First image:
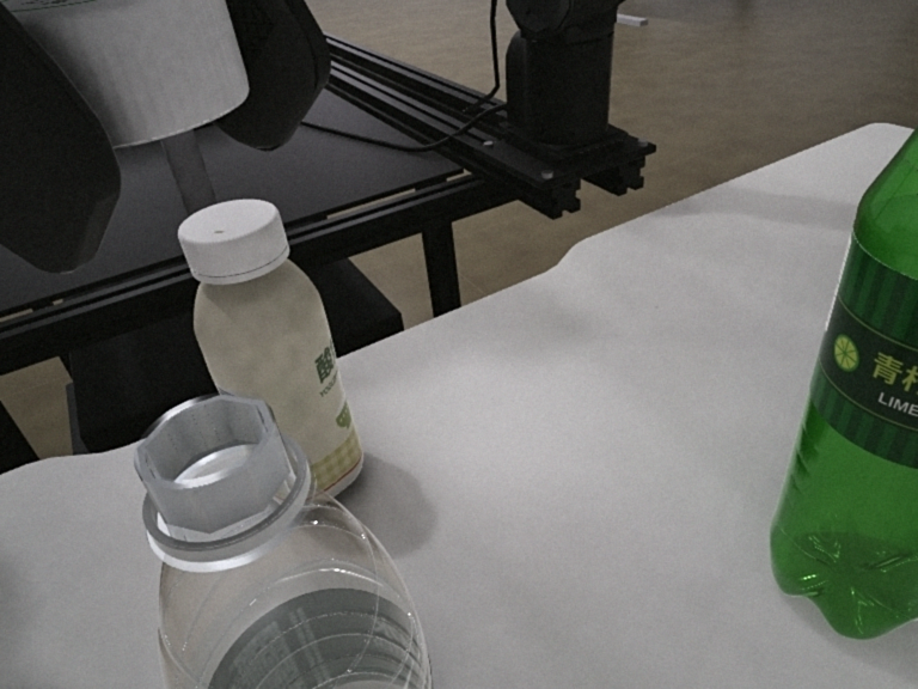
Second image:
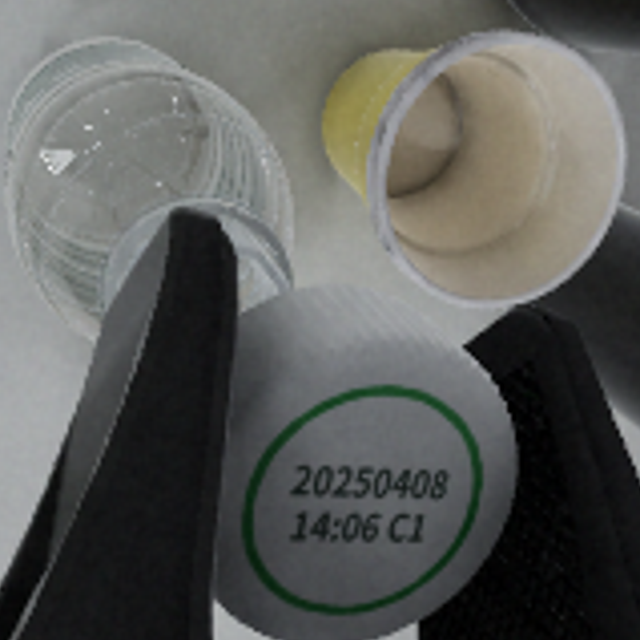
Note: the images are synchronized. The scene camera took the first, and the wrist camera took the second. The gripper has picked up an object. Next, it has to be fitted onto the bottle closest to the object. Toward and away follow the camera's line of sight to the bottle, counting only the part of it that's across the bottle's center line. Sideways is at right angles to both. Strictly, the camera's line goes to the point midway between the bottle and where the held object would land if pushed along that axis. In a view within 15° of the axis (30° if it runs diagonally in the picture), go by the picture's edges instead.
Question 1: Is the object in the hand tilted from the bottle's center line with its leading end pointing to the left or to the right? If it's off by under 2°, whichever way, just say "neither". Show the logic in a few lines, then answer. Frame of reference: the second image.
Leading end at (319, 431)
10 mm back along its center line: (351, 480)
If it were straight, that would be at (351, 479)
The difference has a component of 0.1 px to the right
At about 10.64 px/mm, that's 0.1 / 10.64 = 0.0 mm
Its rear end leans asin(0.0 / 10) = 0° that way
So: neither
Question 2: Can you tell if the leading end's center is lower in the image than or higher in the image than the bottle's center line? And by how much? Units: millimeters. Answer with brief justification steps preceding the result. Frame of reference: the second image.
Leading end at (319, 431), bottle at (217, 321)
Gap along the axis ≈ 57.8 mm
Pushed straight on, it lands at (209, 265)
Its miss has a component of 56.9 px toward the top of the picture
Scale that way ≈ 6.21 px/mm
Offset = 56.9 / 6.21 = 9.2 mm
So: 9.2 mm higher
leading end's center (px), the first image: (131, 113)
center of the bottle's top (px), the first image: (205, 436)
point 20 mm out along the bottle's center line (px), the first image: (166, 348)
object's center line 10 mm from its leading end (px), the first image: (99, 30)
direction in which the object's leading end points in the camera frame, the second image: [-0.34, -0.30, 0.89]
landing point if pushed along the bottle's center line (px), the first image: (254, 432)
